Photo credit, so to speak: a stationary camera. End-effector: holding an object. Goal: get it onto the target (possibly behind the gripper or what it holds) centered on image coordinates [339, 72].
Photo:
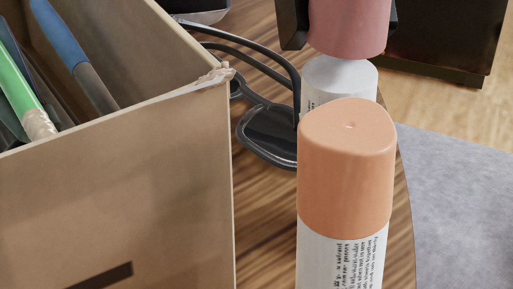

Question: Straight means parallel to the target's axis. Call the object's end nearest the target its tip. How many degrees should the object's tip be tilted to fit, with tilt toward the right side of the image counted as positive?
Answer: 5°
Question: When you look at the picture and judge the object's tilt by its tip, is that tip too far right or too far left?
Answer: The tip is too far left.
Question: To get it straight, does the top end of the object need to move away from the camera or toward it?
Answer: Toward
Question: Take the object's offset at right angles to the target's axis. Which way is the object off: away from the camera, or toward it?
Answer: toward
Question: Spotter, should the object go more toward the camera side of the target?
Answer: No
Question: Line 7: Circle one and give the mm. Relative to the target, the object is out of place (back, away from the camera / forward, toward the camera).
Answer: Forward, toward the camera, 2.3 mm
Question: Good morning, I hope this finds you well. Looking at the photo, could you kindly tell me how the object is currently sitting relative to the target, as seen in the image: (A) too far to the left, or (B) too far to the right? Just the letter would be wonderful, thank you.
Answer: B
